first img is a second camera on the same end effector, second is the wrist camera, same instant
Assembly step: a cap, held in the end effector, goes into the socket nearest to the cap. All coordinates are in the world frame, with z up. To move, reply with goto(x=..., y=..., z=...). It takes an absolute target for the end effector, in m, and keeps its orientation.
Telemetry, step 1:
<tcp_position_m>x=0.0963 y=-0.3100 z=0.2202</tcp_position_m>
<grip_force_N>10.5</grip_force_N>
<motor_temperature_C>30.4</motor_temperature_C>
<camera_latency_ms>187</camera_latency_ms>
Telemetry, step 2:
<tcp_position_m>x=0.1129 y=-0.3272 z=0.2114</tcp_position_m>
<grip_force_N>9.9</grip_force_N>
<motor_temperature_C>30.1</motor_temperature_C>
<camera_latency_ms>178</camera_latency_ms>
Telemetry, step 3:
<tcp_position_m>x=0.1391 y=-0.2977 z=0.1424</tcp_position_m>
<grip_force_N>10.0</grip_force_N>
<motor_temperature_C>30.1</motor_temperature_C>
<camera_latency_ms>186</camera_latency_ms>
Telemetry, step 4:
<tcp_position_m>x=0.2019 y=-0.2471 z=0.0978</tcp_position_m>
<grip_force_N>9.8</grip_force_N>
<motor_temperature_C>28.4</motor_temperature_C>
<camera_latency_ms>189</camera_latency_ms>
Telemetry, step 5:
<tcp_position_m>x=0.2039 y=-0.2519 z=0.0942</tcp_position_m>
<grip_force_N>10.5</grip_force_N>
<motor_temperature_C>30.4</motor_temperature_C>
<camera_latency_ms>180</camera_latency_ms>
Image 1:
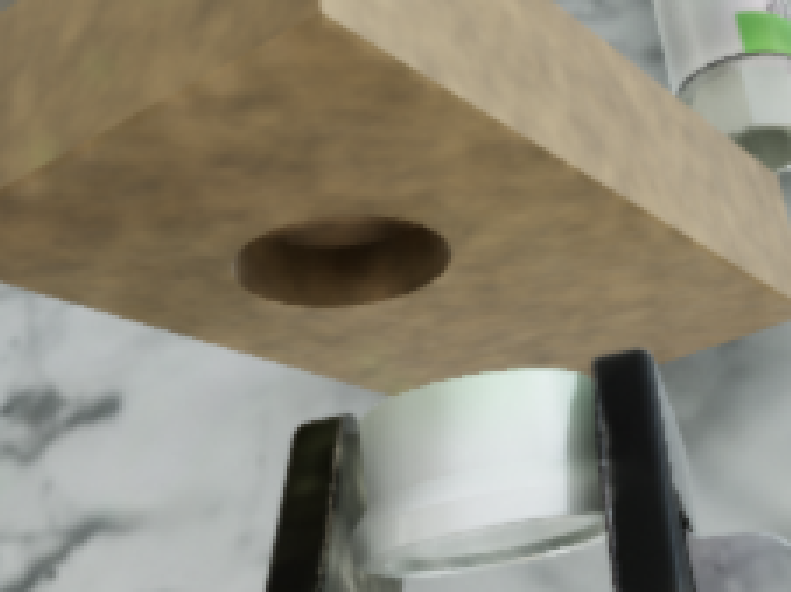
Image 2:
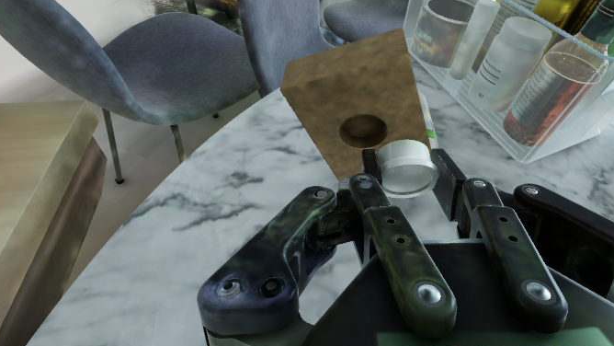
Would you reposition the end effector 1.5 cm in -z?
goto(x=0.2039, y=-0.2519, z=0.0792)

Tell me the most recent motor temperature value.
30.4 C

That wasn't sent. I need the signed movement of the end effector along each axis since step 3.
x=0.0648 y=0.0458 z=-0.0482
